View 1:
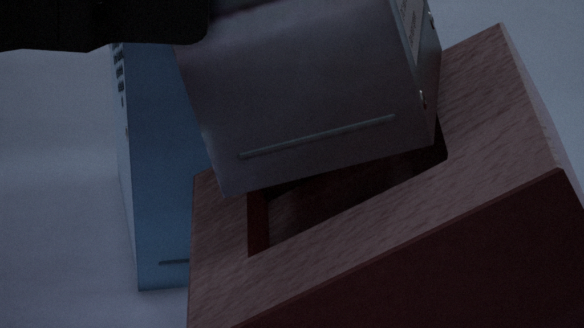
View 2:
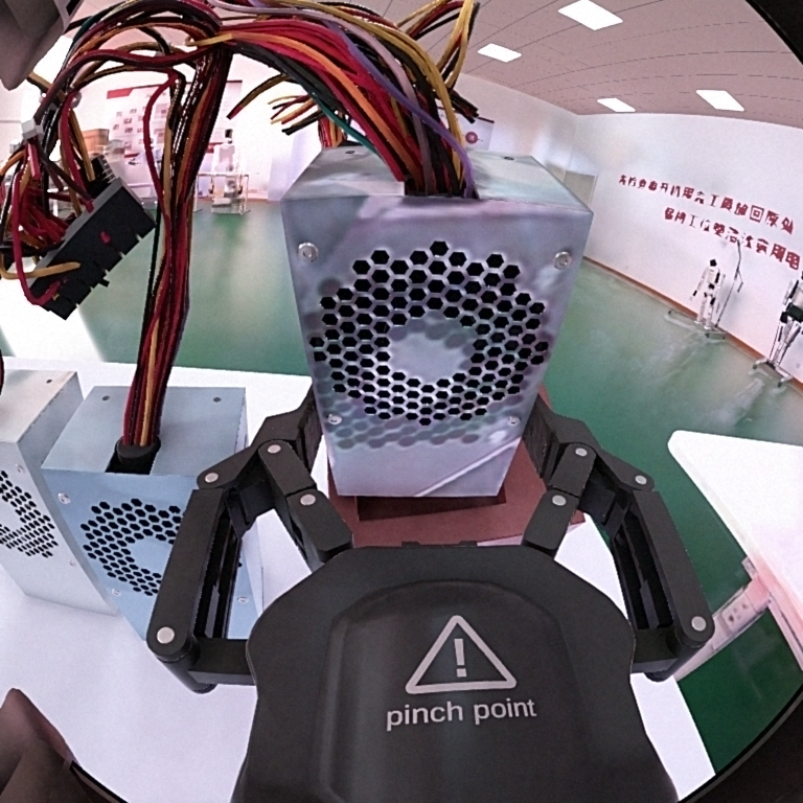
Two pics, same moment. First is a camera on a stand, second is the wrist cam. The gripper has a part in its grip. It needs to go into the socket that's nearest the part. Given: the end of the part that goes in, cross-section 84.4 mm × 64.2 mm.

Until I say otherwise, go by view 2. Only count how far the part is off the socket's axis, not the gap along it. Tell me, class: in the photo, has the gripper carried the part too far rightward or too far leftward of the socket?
It has carried it too far leftward.
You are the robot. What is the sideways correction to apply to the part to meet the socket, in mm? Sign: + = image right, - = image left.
+6.2 mm
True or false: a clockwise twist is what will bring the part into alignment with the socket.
False
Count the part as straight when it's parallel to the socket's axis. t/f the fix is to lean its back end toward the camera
true
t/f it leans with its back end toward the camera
false
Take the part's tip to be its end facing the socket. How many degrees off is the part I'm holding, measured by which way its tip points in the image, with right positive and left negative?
2°
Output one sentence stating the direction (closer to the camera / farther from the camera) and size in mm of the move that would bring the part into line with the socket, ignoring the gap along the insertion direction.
Move it 2.8 mm closer to the camera.
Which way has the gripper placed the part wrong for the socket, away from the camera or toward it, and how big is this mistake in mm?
Away from the camera, 2.8 mm.
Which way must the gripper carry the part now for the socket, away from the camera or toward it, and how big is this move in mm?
Toward the camera, 2.8 mm.
